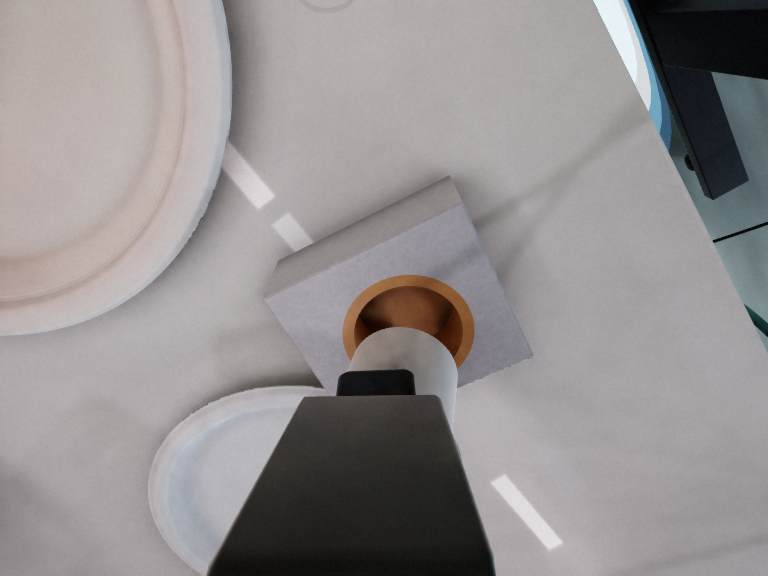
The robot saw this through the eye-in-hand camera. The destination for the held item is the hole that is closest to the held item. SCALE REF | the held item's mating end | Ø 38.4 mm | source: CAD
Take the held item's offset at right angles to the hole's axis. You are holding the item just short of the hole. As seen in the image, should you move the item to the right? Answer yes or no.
Yes

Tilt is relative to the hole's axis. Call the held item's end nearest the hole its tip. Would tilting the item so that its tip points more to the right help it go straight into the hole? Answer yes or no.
no

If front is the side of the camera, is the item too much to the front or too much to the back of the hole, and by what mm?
Too much to the back, 3.5 mm.

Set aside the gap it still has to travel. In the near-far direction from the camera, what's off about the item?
It's too far from the camera.

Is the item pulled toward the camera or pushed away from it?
pushed
